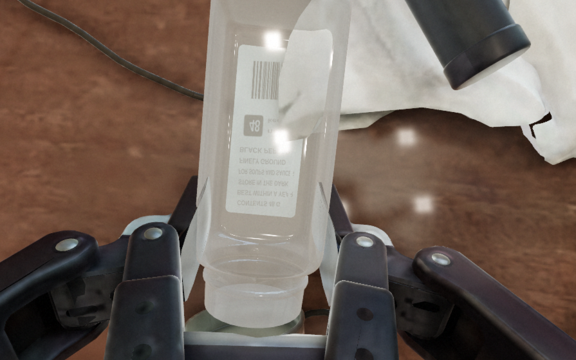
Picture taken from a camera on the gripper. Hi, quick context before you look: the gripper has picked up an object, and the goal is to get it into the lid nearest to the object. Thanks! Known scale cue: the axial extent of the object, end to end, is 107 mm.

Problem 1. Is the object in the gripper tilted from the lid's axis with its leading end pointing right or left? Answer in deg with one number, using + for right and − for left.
-10

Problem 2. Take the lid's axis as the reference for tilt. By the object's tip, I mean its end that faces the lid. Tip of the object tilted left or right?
Left

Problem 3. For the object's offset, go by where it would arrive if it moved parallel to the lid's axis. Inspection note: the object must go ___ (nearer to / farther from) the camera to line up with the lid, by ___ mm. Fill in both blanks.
Nearer to, 1.9 mm

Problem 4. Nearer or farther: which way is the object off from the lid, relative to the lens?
Farther

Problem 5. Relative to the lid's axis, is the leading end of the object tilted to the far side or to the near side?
Far side

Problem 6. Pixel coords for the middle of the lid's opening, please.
(244, 319)

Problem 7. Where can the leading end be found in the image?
(253, 303)

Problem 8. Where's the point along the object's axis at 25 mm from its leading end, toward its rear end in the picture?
(259, 239)

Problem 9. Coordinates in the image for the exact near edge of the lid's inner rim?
(245, 344)

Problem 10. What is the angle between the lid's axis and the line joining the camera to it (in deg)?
70°

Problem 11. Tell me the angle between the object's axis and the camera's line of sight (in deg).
65°

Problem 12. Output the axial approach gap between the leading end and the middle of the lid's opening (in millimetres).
4.8 mm

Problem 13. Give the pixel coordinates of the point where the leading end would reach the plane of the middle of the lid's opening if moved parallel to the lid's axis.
(254, 316)

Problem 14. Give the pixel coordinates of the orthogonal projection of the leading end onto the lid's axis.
(242, 306)
